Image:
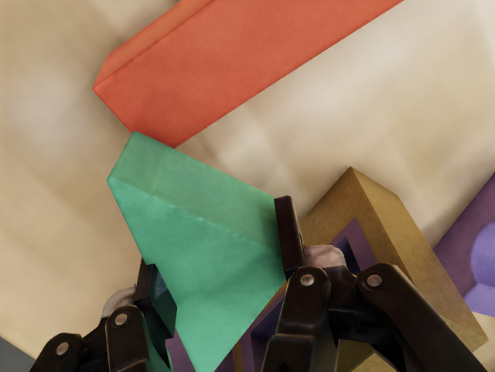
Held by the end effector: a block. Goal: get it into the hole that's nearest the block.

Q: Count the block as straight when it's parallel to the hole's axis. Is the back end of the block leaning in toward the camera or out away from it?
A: away
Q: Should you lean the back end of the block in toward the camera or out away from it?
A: toward
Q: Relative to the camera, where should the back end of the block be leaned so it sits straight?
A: Toward the camera
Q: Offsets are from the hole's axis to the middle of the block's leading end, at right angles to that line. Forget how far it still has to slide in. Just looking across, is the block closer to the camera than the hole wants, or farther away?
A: closer
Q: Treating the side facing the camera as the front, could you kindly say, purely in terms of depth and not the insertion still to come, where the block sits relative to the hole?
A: In front of it
